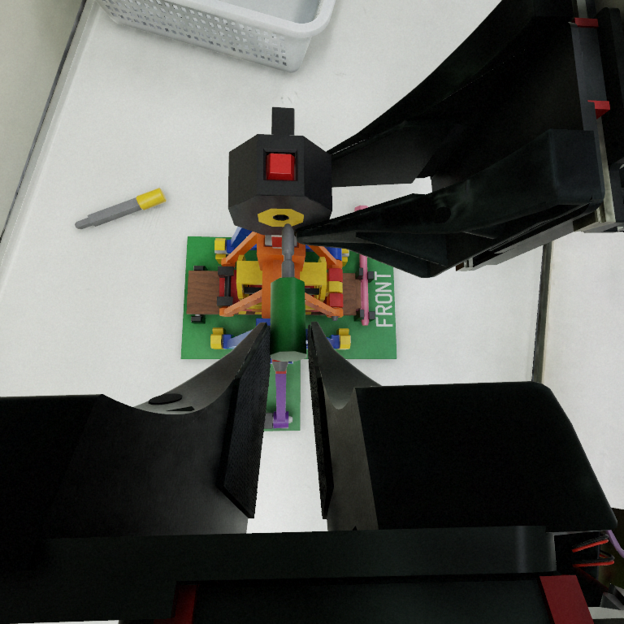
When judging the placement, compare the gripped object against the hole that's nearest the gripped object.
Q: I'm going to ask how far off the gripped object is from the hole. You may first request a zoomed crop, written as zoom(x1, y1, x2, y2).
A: zoom(230, 200, 330, 300)
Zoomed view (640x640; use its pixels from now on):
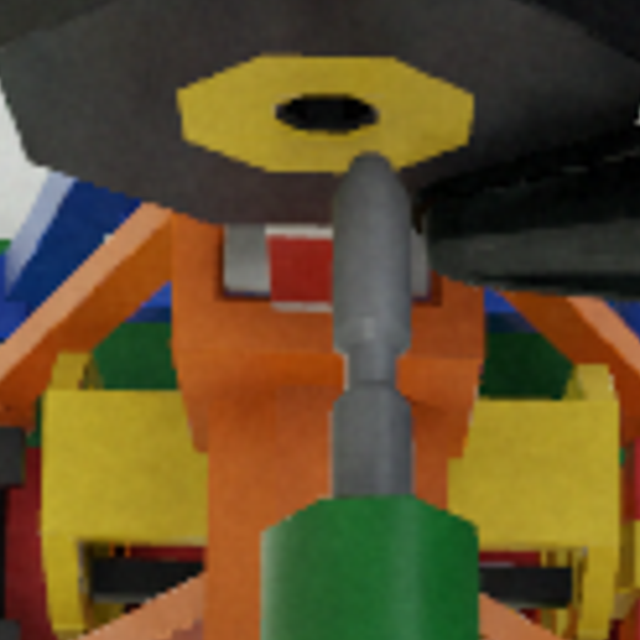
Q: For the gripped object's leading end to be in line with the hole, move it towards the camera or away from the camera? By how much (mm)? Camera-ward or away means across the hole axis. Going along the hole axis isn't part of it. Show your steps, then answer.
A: Leading end at (370, 160), hole at (327, 116)
Gap along the axis ≈ 2.9 mm
Pushed straight in, it lands at (370, 124)
Its miss has a component of 7.7 px away from the camera
Scale that way ≈ 5.16 px/mm
Offset = 7.7 / 5.16 = 1.5 mm
Answer: Towards, 1.5 mm
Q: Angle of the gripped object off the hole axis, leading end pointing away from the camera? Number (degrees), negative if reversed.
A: +16
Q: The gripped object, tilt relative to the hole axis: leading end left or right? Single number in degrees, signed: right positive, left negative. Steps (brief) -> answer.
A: Leading end at (370, 160)
30 mm back along its center line: (372, 504)
If it were straight, that would be at (376, 543)
The difference has a component of 4.7 px left
At about 13.67 px/mm, that's 4.7 / 13.67 = 0.3 mm
Its back end leans asin(0.3 / 30) = 1° that way, so its leading end points right
Answer: +1
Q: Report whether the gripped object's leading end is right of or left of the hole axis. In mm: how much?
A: Right, 3.3 mm
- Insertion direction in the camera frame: [-0.02, -0.99, 0.13]
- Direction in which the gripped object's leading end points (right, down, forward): [-0.03, -0.92, 0.40]
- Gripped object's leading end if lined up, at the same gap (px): (327, 153)
